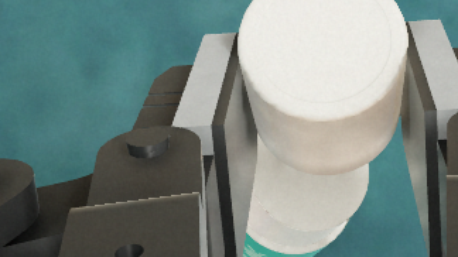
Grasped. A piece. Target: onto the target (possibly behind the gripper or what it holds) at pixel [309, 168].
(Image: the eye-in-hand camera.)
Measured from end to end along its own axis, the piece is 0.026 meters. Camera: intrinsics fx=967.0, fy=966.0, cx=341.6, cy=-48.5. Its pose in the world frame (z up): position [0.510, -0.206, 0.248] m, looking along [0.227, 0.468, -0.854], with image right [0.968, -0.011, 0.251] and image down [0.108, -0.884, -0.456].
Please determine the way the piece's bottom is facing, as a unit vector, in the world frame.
[0.26, -0.04, -0.97]
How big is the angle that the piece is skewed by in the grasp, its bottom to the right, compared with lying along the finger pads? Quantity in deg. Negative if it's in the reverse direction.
-1
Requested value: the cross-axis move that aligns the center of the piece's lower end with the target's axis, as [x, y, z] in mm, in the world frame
[0.0, -7.8, 0.0]
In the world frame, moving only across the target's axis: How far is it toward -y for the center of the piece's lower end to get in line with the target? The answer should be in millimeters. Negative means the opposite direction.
7.8
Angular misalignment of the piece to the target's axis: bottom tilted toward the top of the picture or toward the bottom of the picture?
down
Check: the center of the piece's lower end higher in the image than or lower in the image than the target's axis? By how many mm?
higher, 7.8 mm
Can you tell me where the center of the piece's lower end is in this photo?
(326, 103)
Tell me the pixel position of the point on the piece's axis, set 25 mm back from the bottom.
(322, 40)
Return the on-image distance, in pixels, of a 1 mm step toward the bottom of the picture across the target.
5.6
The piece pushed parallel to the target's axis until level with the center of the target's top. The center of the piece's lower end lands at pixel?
(310, 125)
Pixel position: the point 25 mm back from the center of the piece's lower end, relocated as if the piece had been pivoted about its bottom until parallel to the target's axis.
(366, 49)
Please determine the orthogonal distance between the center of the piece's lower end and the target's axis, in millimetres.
7.8 mm
